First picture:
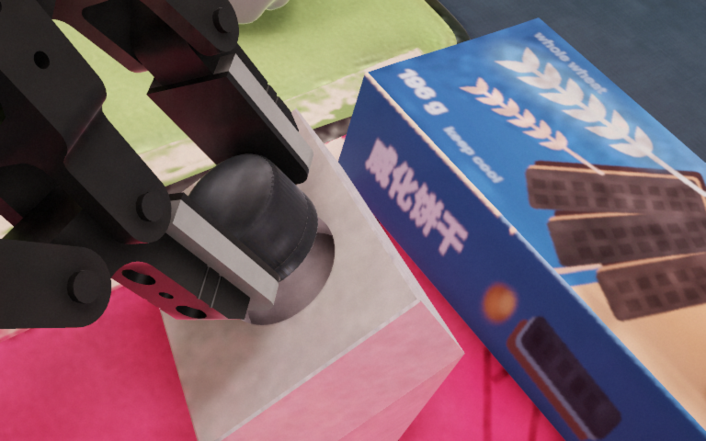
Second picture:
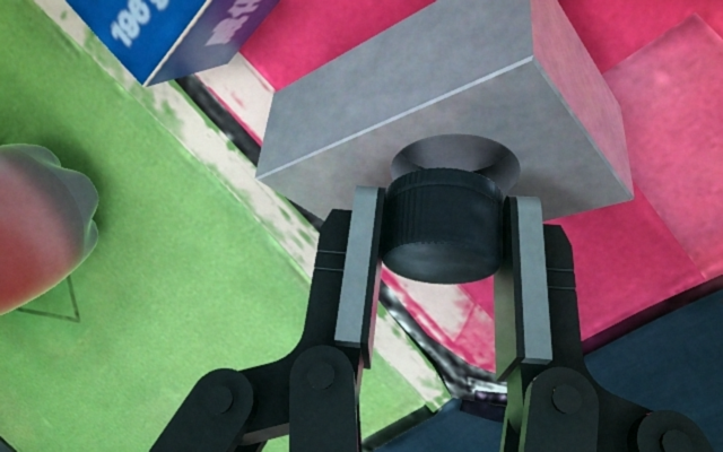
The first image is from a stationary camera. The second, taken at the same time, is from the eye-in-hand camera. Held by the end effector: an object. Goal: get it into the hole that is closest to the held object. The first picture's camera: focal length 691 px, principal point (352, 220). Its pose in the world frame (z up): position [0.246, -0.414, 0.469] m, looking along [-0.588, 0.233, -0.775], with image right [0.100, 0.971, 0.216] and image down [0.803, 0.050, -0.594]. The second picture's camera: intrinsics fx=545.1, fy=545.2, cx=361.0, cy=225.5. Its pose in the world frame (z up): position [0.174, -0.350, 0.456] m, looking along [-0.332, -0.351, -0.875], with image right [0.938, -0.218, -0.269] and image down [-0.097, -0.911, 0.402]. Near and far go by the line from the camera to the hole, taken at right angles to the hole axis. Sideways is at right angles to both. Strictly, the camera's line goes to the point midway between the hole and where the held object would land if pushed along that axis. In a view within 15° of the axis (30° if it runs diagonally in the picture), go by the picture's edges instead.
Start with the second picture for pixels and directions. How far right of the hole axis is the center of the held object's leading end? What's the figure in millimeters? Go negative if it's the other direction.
-2.4
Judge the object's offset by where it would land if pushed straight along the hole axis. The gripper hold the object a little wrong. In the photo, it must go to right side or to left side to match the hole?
Right side
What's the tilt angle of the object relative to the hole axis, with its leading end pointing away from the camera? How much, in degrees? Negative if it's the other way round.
-3
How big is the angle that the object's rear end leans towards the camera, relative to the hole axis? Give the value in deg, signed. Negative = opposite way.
-3
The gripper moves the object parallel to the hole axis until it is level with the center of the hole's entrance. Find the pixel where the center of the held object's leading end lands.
(444, 168)
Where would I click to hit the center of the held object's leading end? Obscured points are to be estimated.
(443, 196)
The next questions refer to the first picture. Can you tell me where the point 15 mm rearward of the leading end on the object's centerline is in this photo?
(232, 208)
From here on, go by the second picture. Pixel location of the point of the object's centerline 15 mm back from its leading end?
(441, 253)
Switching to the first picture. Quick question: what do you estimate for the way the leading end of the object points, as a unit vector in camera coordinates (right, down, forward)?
[0.48, 0.51, 0.71]
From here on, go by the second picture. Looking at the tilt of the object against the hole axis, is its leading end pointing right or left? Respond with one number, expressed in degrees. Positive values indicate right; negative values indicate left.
0
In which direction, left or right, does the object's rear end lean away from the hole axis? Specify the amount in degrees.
0°
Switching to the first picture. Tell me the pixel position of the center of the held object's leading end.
(269, 240)
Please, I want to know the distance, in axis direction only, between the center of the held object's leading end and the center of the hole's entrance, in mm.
8.1 mm
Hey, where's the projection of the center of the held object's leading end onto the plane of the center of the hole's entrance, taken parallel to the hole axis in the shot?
(286, 256)
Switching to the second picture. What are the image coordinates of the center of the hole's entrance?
(454, 173)
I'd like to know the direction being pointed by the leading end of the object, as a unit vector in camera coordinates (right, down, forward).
[0.10, -0.90, 0.42]
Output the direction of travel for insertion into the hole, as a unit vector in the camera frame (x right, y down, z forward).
[0.10, -0.88, 0.46]
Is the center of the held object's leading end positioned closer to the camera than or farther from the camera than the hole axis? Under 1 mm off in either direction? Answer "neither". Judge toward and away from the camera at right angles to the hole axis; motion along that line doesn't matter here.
closer
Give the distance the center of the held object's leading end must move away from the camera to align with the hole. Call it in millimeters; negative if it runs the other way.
2.2
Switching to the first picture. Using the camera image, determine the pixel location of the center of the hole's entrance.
(277, 266)
